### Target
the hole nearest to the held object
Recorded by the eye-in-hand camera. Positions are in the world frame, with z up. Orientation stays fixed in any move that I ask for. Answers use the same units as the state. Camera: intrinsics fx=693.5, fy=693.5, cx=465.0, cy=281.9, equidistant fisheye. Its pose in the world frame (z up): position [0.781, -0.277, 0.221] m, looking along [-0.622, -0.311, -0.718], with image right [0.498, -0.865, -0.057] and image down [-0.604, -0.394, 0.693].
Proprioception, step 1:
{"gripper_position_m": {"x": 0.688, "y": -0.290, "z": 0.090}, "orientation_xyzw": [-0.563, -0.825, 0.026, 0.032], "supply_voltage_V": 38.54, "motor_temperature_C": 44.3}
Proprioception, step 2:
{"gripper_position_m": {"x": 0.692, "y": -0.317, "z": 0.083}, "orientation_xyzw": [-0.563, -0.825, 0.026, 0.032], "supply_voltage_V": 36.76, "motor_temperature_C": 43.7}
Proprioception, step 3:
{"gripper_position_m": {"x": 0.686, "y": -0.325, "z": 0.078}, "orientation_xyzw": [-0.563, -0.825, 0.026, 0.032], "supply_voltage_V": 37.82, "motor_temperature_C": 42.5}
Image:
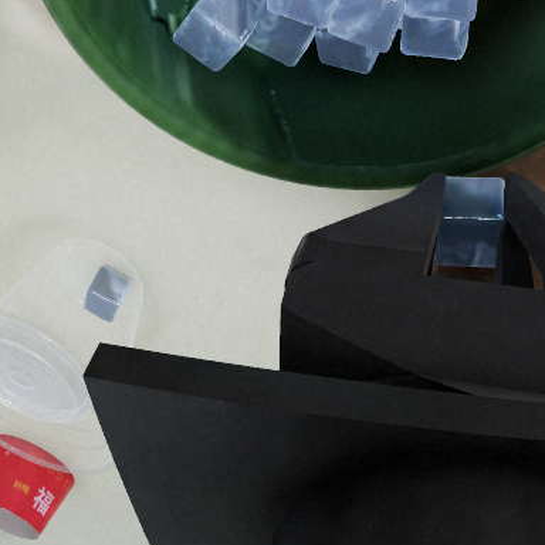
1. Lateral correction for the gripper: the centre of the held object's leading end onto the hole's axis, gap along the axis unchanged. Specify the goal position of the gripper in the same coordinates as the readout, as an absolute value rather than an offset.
{"x": 0.686, "y": -0.325, "z": 0.078}
